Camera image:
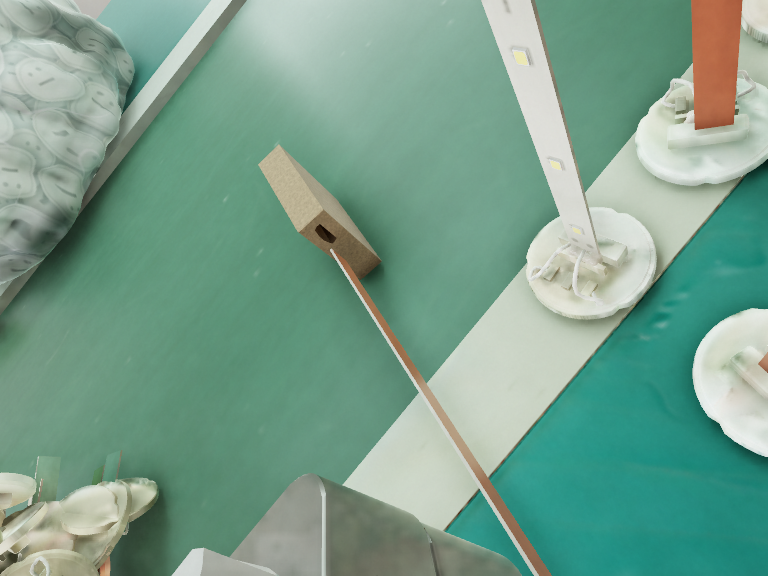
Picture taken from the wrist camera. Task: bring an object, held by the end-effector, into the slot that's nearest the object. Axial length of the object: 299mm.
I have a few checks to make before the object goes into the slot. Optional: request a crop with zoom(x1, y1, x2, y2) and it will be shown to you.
zoom(290, 210, 420, 340)
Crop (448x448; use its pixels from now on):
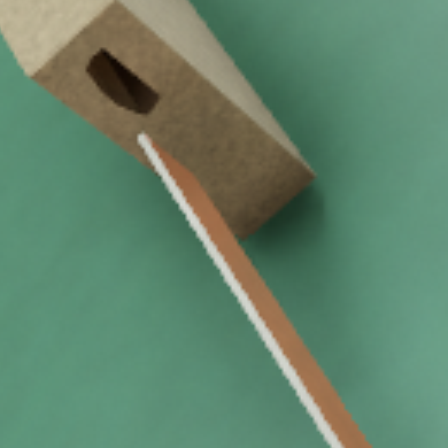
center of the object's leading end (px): (165, 156)
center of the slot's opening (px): (121, 86)
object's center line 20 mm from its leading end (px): (229, 262)
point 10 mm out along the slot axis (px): (154, 137)
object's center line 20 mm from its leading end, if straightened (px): (238, 268)
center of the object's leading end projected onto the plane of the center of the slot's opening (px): (131, 102)
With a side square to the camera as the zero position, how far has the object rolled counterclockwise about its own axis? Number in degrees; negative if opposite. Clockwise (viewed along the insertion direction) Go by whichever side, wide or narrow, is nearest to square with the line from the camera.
+15.0
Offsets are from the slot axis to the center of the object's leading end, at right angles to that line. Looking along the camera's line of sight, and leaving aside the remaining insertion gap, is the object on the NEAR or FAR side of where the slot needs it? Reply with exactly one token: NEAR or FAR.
FAR
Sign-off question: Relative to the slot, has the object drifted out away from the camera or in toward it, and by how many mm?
Out away from the camera, 3.1 mm
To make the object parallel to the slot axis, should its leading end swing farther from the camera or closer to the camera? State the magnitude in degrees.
4.7° closer
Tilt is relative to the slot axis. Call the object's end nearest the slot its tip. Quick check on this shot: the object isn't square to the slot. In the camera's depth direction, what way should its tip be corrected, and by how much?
Toward the camera, 4.7°
